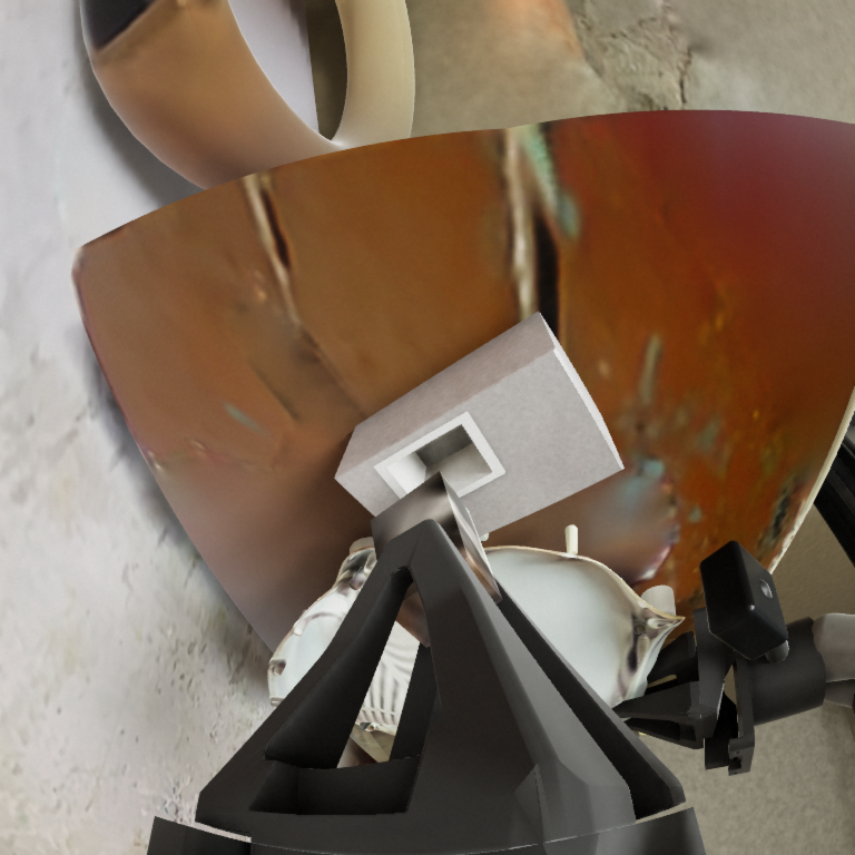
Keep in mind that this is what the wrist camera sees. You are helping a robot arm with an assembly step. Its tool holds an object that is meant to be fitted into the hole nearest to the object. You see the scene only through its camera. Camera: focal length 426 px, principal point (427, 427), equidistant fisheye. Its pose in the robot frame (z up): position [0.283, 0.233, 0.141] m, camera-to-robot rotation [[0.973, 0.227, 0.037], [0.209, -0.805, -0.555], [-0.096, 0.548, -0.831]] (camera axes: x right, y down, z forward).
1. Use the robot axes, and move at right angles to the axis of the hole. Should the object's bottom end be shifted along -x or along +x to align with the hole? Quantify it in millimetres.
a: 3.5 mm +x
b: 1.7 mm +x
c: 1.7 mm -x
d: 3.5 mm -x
a

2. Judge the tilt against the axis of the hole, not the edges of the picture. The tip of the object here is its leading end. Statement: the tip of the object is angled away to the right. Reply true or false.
false

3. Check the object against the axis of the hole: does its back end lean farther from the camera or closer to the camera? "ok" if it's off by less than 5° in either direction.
closer

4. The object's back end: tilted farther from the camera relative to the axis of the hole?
no

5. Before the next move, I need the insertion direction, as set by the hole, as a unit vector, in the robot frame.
[0.00, 0.00, -1.00]

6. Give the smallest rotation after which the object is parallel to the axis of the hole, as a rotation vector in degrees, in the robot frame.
[12, -10, 0]

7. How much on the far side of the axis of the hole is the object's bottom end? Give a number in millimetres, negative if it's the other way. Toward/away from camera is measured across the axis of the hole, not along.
5.4

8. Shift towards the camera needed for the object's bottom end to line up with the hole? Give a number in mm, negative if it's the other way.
5.4
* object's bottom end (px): (419, 516)
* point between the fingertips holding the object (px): (437, 552)
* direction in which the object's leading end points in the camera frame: [-0.11, -0.39, 0.91]
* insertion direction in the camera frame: [0.10, -0.55, 0.83]
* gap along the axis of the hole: 16.6 mm
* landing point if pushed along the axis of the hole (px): (425, 480)
